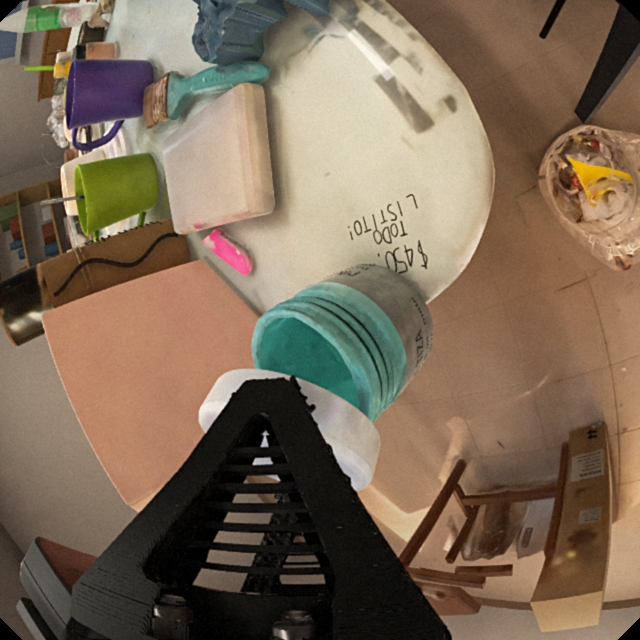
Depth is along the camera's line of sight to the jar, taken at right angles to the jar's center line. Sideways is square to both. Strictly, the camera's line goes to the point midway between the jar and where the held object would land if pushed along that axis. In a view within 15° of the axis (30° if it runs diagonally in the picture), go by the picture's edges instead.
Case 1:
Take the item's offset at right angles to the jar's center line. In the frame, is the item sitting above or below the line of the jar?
Below
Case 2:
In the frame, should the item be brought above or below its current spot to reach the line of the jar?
Above
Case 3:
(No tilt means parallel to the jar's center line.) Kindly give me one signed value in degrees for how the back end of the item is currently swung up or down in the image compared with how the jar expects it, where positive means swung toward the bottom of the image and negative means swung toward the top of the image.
+25°
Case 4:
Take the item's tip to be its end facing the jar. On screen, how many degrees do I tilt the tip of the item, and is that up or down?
25°, down
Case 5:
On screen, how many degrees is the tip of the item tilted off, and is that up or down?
25°, up
